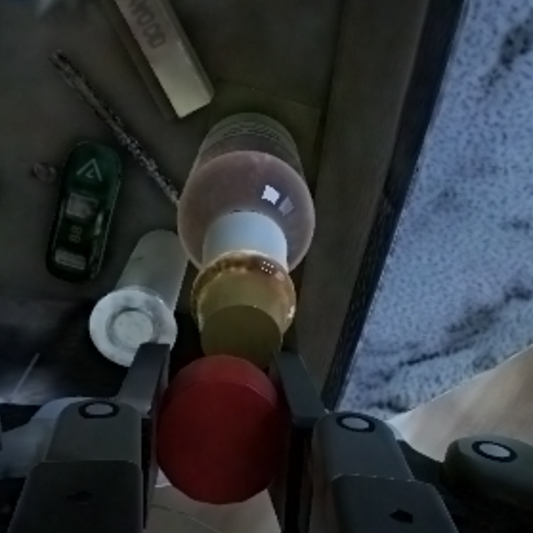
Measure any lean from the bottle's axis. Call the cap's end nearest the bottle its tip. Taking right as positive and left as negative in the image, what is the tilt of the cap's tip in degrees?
-3°

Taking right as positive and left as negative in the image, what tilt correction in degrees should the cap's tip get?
3°

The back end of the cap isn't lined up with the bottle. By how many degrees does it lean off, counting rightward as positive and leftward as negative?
+3°

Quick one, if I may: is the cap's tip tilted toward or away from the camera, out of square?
Away

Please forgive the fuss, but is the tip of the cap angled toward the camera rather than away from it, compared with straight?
No

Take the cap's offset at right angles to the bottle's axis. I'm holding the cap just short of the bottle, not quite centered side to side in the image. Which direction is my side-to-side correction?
Rightward.

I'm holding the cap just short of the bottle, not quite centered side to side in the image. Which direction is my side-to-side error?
Leftward.

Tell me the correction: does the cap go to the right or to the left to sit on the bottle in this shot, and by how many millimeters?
To the right, 3.2 millimeters

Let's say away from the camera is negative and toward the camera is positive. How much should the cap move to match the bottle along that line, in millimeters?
+6.7 mm
